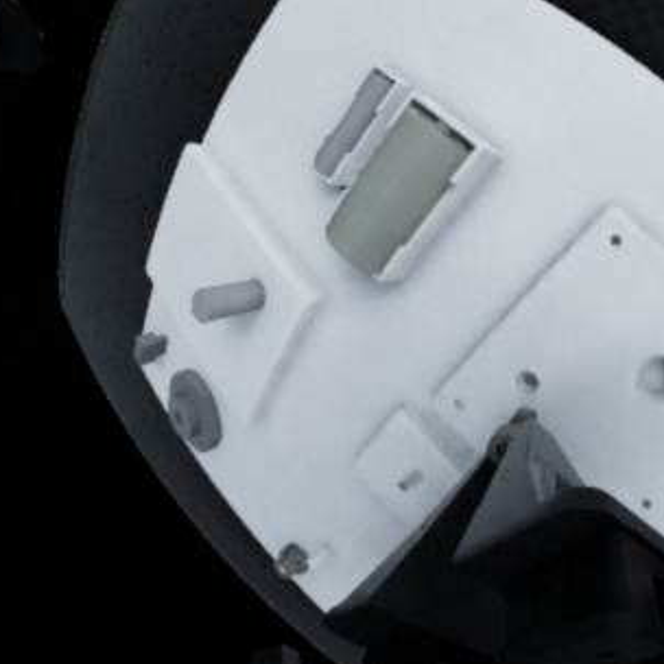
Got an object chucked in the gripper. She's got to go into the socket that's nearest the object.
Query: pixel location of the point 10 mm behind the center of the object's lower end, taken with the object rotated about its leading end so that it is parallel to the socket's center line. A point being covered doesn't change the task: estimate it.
[518, 426]
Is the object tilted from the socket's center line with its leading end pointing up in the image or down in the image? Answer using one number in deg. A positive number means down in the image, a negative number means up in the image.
-2
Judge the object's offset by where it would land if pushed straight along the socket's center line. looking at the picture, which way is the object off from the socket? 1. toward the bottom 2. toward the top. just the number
1
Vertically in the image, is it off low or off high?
Low
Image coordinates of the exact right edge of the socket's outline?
[538, 384]
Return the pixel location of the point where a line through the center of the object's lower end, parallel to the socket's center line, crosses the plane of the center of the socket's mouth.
[533, 406]
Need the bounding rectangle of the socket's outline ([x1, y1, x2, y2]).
[515, 371, 538, 393]
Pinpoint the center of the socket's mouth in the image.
[526, 383]
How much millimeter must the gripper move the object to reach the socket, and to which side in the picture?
3 mm to the left
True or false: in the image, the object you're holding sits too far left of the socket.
False
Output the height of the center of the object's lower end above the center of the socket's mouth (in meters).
0.009 m
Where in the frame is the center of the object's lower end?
[526, 415]
